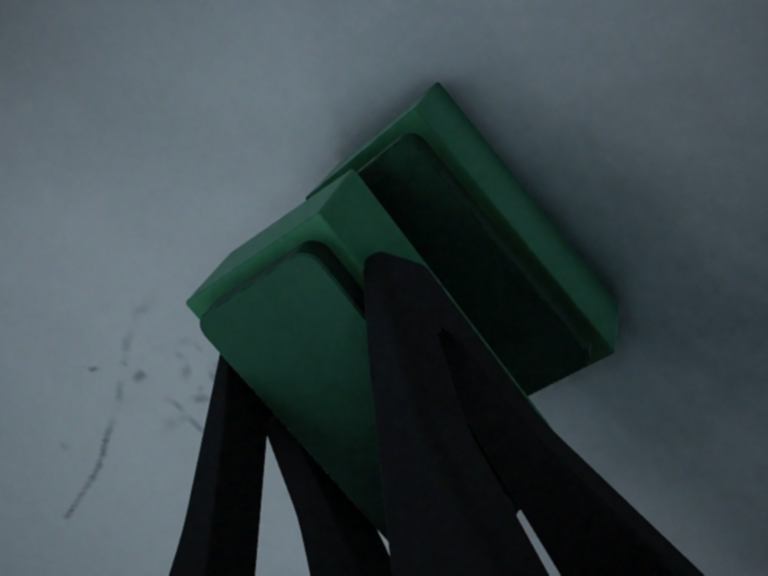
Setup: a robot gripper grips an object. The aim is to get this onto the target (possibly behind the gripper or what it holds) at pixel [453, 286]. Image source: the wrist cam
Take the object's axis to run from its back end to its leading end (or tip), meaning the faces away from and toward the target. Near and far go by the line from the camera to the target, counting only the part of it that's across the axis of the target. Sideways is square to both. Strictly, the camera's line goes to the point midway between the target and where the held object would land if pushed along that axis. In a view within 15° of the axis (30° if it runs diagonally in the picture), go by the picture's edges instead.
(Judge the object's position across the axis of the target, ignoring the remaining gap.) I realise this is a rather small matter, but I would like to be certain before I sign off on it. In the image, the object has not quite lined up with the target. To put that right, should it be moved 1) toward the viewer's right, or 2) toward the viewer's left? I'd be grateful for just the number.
1

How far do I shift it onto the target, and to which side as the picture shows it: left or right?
5.8 mm to the right

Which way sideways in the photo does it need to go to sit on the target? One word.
right

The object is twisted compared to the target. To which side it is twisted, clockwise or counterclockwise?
Clockwise

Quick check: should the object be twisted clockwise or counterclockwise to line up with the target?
counterclockwise

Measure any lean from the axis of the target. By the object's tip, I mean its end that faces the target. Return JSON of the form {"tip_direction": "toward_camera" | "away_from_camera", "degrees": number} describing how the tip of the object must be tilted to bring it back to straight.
{"tip_direction": "toward_camera", "degrees": 2}

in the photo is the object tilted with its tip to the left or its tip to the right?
left

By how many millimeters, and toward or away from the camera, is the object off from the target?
8.8 mm away from the camera.
